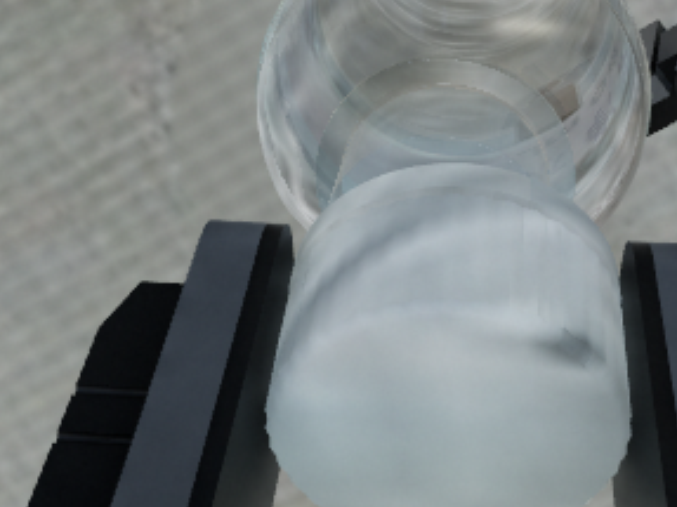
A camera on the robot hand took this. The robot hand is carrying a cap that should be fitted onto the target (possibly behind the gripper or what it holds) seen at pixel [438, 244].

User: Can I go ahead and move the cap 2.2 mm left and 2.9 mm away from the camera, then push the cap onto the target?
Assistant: Not yet. Tilt the cap's rear end 16° toward the camera, pivoting on its leading end. Then make that move, and slide it straight on.

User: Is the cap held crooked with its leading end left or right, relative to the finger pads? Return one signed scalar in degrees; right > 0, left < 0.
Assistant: -1

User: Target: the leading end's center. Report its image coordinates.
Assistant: (456, 292)

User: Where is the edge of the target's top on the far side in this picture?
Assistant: (428, 347)

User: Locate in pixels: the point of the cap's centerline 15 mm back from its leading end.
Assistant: (450, 428)

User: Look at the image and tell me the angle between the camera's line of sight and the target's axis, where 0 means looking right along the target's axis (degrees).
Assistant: 27°

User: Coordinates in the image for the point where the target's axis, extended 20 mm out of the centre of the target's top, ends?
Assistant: (426, 348)

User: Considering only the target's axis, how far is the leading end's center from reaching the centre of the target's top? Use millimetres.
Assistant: 14.9 mm

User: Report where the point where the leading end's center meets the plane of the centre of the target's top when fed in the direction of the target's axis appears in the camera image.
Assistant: (461, 221)
